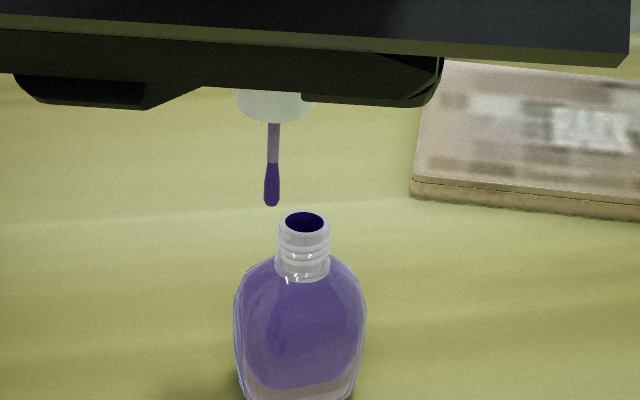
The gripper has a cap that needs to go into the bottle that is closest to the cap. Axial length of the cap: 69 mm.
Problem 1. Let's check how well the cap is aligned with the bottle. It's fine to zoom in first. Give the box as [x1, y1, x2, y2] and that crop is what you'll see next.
[170, 70, 370, 270]
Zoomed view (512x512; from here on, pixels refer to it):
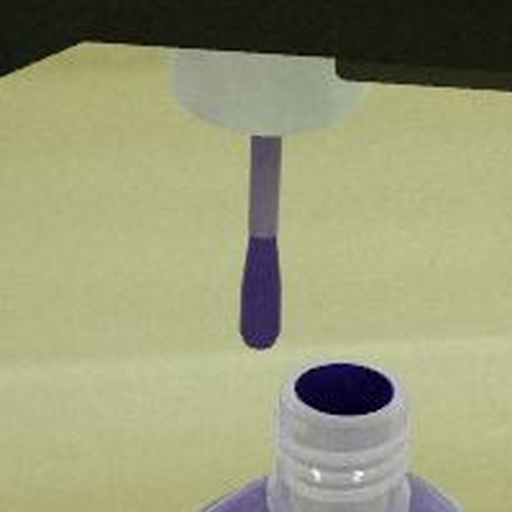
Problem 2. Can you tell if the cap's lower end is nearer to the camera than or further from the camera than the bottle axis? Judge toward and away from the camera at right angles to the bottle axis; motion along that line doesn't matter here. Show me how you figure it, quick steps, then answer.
Leading end at (259, 341), bottle at (344, 388)
Gap along the axis ≈ 2.6 mm
Pushed straight in, it lands at (258, 364)
Its miss has a component of 19.7 px further from the camera
Scale that way ≈ 5.78 px/mm
Offset = 19.7 / 5.78 = 3.4 mm
Final answer: Further
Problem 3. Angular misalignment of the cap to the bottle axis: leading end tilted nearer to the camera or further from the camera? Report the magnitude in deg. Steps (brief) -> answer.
If it were straight, the cap would be seen about 58° from end-on
It's seen about 53° from end-on
Its tail end leans 58 - 53 = 5° nearer to the camera, so its leading end points further from the camera
Final answer: 5° further
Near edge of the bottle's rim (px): (344, 415)
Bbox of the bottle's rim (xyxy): [295, 362, 393, 415]
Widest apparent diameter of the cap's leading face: 43 px
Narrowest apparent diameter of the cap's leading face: 25 px
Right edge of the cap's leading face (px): (280, 342)
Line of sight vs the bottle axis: 57°
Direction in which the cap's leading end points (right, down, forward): [-0.06, 0.81, 0.59]
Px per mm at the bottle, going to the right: 10.8
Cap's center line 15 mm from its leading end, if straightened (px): (264, 199)
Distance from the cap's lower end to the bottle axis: 8.8 mm
